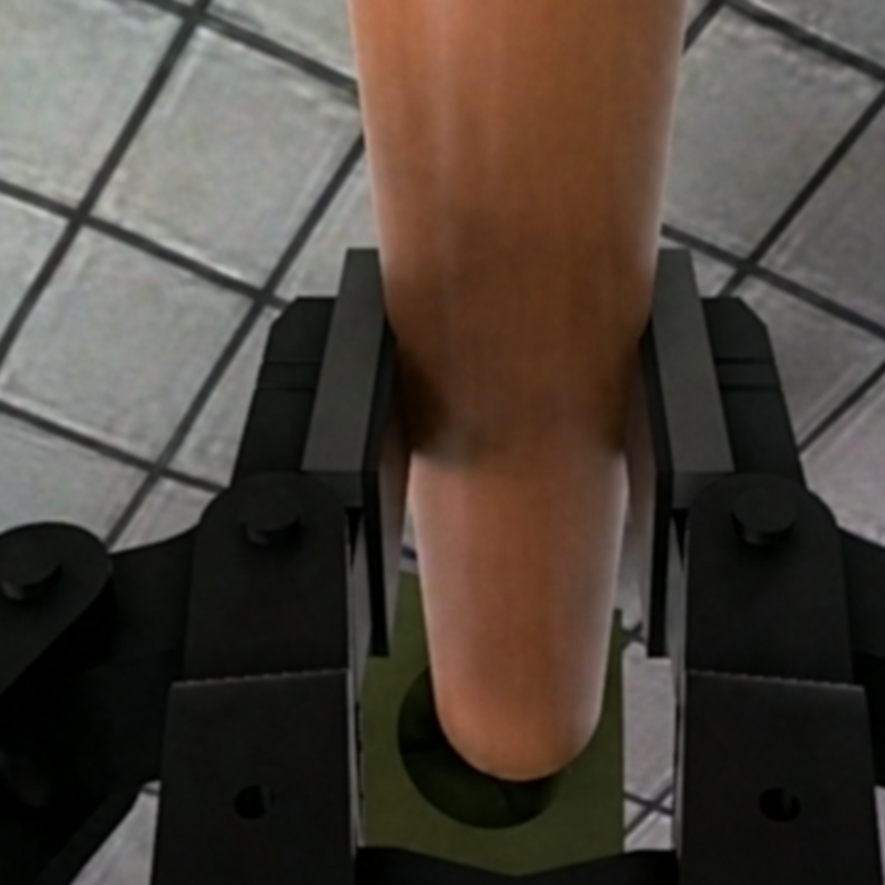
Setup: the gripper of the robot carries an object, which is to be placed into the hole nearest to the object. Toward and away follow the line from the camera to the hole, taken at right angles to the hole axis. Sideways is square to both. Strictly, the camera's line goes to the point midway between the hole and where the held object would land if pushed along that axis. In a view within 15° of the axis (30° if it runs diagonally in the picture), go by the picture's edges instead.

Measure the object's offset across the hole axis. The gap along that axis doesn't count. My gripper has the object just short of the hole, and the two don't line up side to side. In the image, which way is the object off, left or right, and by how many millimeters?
Right, 1.6 mm

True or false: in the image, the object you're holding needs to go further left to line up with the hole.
True

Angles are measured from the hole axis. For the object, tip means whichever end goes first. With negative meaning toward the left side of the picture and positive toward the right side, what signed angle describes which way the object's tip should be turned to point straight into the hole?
-9°

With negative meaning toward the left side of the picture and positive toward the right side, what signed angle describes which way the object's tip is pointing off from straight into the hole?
+9°

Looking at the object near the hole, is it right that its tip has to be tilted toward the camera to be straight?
Yes

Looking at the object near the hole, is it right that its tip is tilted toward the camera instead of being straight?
No

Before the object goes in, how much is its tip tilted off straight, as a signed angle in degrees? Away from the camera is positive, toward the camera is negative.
+14°
